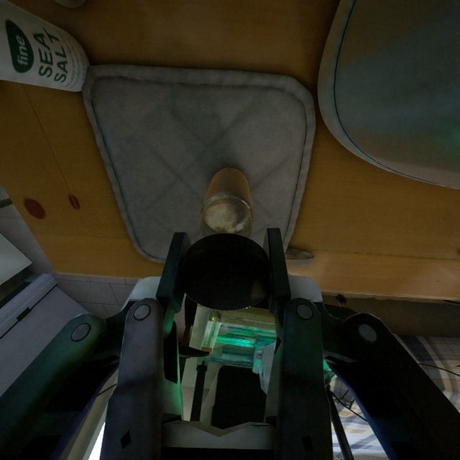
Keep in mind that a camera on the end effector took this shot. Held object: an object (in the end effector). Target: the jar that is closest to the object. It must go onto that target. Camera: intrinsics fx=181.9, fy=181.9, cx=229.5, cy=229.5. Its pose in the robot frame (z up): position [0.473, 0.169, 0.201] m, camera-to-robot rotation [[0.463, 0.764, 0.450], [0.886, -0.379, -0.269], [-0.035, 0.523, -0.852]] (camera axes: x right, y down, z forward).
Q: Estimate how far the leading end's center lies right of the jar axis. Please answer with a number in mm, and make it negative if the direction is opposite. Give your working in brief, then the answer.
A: Leading end at [226, 267], jar at [225, 228]
Gap along the axis ≈ 35.2 mm
Pushed straight on, it lands at [229, 231]
Its miss has a component of 3.5 px right
Scale that way ≈ 1.48 px/mm
Offset = 3.5 / 1.48 = 2.4 mm
Answer: +2.4

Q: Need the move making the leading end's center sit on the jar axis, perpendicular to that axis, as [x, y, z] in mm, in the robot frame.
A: [-3.1, -0.8, 0.0]

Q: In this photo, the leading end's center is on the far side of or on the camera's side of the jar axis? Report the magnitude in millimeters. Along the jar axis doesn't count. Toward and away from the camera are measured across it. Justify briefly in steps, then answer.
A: Leading end at [226, 267], jar at [225, 228]
Gap along the axis ≈ 35.2 mm
Pushed straight on, it lands at [229, 231]
Its miss has a component of 2.7 px away from the camera
Scale that way ≈ 1.26 px/mm
Offset = 2.7 / 1.26 = 2.1 mm
Answer: 2.1 mm to the far side

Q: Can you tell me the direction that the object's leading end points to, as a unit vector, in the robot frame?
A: [-0.05, 0.01, -1.00]

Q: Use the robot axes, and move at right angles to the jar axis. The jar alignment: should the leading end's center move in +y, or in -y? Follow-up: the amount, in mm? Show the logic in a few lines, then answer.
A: Move right ≈ -2.3 mm, along [0.53, 0.84, 0.00]
Move away from the camera ≈ -2.1 mm, along [0.84, -0.53, 0.00]
y: -2.3 × 0.84 + -2.1 × -0.53 = -0.8 mm
Answer: 0.8 mm -y
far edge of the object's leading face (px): [223, 293]
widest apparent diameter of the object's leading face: 85 px
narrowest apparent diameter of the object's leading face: 61 px
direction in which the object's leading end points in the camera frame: [0.02, -0.56, 0.83]
